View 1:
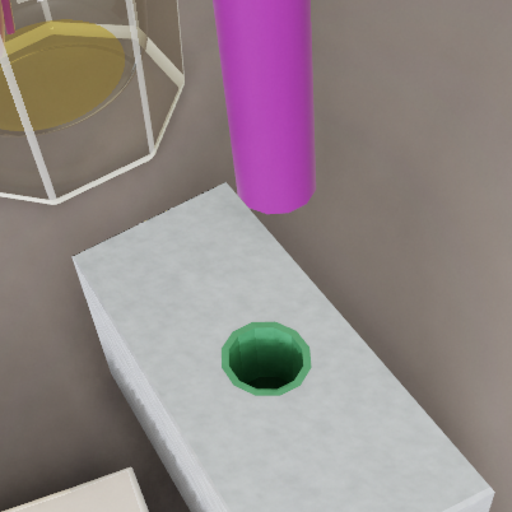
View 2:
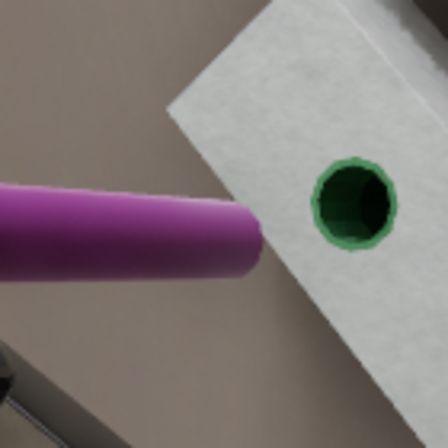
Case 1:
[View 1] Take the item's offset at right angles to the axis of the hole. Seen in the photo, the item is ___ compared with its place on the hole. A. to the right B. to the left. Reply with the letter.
A
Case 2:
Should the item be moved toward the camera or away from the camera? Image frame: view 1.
toward the camera
